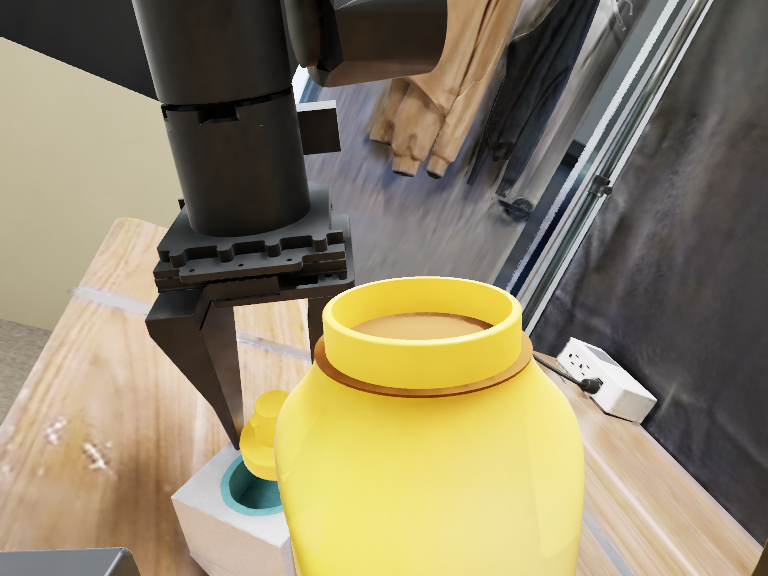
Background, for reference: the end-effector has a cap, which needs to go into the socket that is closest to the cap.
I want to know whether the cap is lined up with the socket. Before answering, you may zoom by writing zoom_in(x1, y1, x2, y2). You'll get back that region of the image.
zoom_in(180, 350, 380, 550)
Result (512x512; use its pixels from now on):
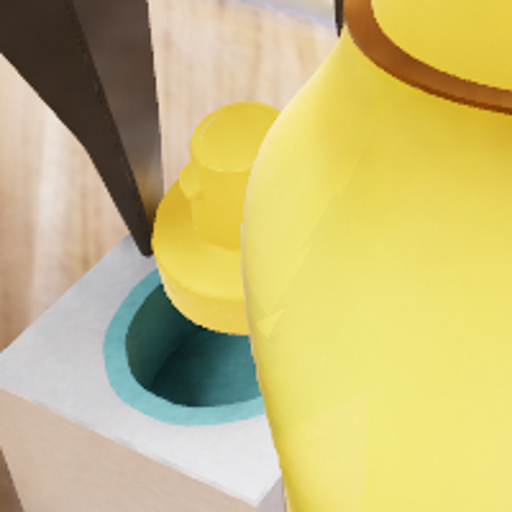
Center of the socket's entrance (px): (232, 322)
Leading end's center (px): (266, 247)
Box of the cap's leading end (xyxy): [161, 169, 370, 334]
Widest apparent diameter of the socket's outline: 219 px
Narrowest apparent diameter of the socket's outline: 149 px
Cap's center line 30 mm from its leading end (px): (239, 136)
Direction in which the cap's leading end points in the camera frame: [0.07, 0.83, 0.56]
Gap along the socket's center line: 19 mm
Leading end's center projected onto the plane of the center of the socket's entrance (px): (282, 318)
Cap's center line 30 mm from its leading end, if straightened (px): (240, 123)

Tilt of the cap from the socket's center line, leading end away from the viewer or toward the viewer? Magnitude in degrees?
Away, 7°

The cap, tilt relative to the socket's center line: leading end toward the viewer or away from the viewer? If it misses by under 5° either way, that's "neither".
Away
